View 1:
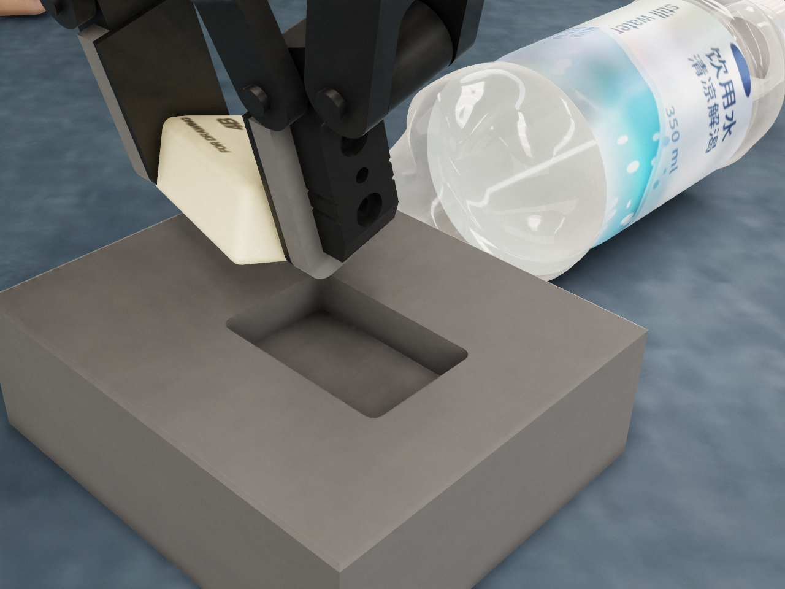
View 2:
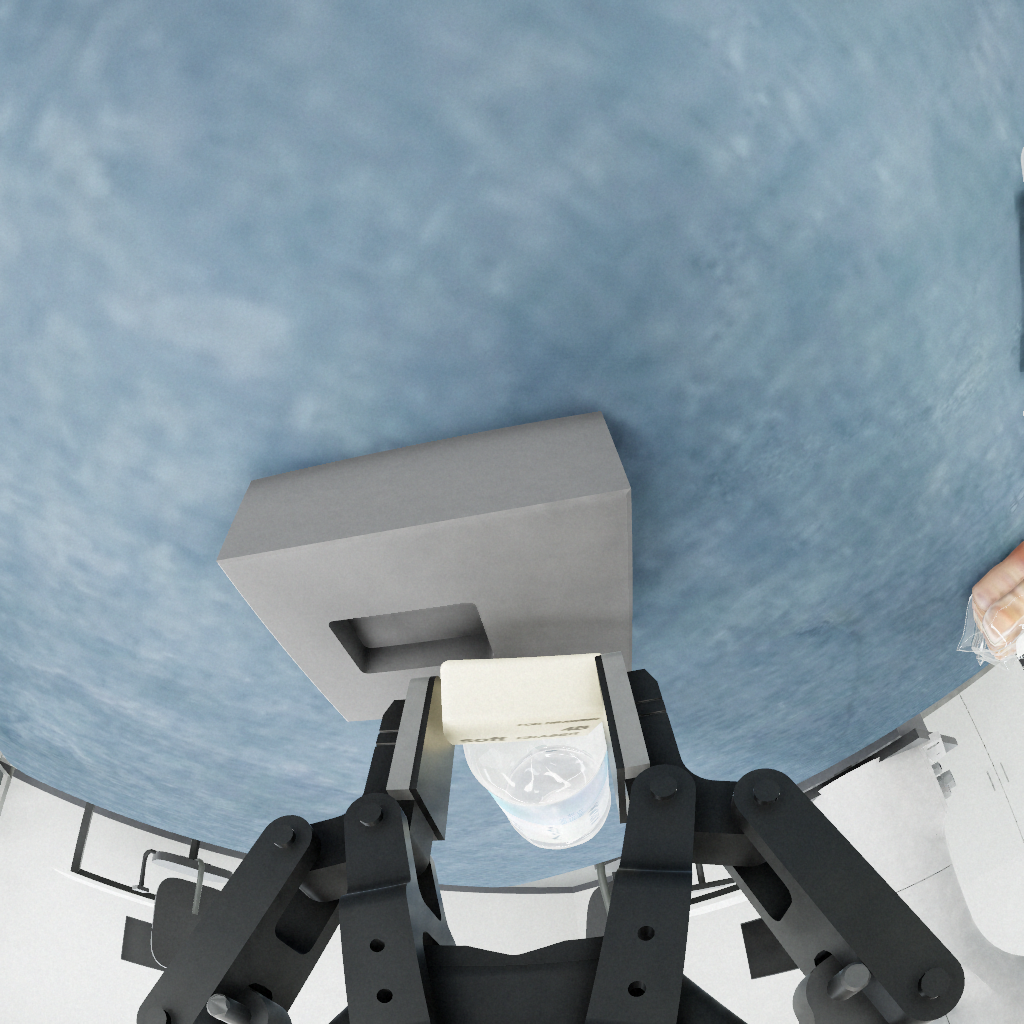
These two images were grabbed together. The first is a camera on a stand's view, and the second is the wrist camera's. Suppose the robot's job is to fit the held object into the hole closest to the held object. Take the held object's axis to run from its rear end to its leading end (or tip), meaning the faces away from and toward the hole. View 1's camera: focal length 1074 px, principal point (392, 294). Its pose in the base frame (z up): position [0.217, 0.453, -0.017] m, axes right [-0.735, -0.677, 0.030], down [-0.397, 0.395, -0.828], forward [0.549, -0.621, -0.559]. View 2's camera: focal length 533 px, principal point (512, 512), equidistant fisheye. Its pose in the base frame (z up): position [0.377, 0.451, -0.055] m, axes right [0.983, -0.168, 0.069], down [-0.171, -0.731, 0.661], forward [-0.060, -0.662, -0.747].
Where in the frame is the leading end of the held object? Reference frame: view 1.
(248, 221)
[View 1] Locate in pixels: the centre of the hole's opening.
(344, 338)
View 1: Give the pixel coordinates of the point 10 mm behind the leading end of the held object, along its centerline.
(255, 175)
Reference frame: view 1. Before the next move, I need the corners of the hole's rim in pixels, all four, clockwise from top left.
(220, 323), (321, 270), (473, 353), (373, 421)
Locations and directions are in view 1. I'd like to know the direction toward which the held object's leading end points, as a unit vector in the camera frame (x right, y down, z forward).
[-0.19, 0.89, 0.42]
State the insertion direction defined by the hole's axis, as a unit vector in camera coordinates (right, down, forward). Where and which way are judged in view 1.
[-0.03, 0.83, 0.56]
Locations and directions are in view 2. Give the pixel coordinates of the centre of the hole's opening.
(412, 641)
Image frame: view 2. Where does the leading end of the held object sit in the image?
(518, 672)
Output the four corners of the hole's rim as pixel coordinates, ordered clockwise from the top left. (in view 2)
(325, 621), (474, 601), (495, 658), (363, 674)
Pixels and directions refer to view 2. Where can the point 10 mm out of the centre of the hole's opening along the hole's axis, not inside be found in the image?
(411, 672)
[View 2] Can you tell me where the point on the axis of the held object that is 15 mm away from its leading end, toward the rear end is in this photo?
(524, 728)
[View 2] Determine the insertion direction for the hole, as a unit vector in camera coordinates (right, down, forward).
[-0.07, -0.66, 0.75]
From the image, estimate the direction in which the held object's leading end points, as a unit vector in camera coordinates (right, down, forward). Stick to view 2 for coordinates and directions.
[-0.09, -0.81, 0.59]
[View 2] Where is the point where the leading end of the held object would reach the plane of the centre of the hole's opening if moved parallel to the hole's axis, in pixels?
(514, 630)
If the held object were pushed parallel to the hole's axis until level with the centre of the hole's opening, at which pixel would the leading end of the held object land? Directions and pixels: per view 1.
(251, 278)
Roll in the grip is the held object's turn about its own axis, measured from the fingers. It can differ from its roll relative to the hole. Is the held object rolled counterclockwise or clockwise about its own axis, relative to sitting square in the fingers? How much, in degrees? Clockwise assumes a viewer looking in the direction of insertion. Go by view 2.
Clockwise, 15°
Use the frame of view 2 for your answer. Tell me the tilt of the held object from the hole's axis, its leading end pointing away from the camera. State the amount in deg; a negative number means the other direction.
-12
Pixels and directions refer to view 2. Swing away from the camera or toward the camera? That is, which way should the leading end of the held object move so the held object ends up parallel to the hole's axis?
Away
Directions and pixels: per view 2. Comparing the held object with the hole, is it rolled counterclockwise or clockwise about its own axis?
Clockwise
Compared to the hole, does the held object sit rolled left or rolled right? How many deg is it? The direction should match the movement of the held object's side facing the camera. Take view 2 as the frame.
Right, 15°
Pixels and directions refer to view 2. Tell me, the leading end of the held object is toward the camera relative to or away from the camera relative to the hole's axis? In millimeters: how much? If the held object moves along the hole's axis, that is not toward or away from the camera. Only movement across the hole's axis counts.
Toward, 5.3 mm
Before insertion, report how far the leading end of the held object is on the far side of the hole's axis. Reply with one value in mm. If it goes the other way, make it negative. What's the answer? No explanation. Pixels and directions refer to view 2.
-5.3
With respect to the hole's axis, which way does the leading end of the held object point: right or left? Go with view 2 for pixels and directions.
Left
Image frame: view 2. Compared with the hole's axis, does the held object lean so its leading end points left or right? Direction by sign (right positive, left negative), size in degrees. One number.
-2
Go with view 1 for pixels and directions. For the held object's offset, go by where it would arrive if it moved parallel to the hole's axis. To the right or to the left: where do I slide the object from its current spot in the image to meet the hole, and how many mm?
To the right, 18.3 mm
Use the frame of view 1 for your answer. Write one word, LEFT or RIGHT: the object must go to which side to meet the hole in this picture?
RIGHT
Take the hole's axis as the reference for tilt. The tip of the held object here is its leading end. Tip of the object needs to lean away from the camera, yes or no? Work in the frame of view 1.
Yes
